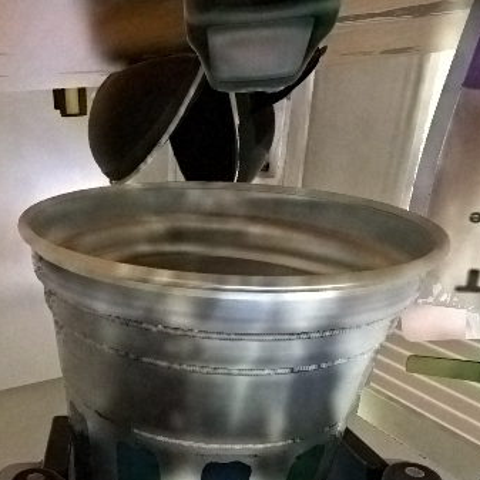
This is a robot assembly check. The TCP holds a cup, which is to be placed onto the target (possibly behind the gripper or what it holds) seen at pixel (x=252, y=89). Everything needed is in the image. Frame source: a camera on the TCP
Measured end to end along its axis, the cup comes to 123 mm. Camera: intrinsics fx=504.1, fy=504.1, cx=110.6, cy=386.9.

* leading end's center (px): [220, 212]
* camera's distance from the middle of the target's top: 12.8 cm
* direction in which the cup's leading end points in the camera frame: [0.00, -0.86, -0.51]
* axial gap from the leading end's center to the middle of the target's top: 0.0251 m
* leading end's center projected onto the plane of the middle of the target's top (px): [226, 91]

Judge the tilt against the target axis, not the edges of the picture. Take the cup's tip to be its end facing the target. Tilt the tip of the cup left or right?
Left

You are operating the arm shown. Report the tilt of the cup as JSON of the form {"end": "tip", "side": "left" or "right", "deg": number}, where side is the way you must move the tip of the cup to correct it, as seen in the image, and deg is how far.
{"end": "tip", "side": "left", "deg": 4}

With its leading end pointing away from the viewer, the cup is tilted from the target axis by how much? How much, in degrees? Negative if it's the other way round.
-1
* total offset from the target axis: 0.0055 m
